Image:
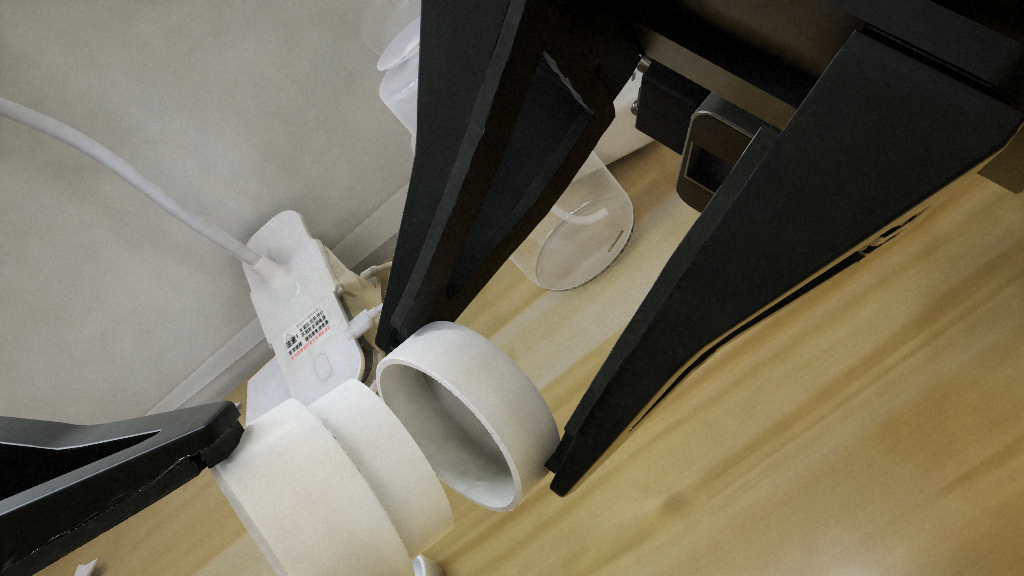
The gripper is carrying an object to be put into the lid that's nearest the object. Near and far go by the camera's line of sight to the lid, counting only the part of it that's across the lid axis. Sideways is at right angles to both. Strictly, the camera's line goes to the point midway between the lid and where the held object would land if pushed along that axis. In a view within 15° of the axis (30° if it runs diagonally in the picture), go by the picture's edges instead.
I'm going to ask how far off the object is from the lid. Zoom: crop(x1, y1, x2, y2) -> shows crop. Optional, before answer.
crop(190, 216, 550, 576)
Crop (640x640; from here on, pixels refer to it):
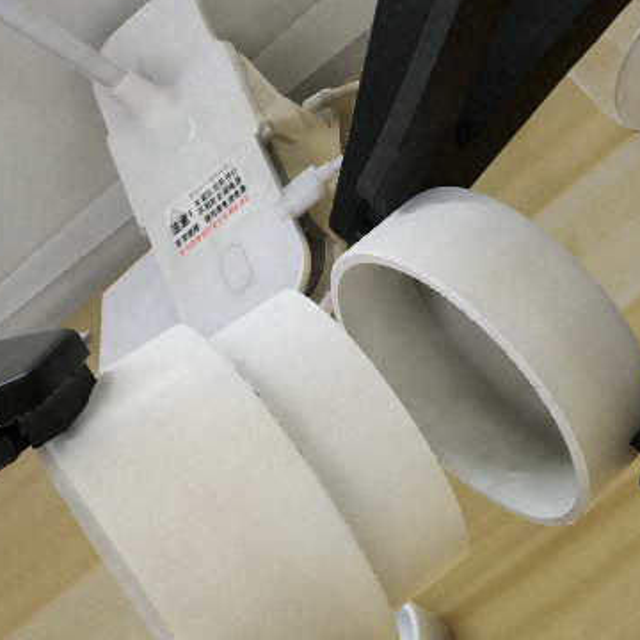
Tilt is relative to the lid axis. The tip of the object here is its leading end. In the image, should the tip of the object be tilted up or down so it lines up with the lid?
up
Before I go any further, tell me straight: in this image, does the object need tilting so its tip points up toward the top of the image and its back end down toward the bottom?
Yes
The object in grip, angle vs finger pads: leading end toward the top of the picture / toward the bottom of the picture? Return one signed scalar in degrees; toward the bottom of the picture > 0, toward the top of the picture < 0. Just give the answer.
0.4
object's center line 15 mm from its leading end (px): (226,527)
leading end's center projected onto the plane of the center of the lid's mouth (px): (437,362)
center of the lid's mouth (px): (452,393)
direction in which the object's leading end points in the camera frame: [0.75, -0.49, 0.43]
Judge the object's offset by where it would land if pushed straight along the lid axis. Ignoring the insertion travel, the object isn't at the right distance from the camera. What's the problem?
It's too close to the camera.
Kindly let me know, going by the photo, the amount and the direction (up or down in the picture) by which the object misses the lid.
Up, 3.1 mm
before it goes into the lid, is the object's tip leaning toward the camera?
yes
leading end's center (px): (370,424)
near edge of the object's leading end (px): (395,394)
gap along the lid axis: 8.8 mm
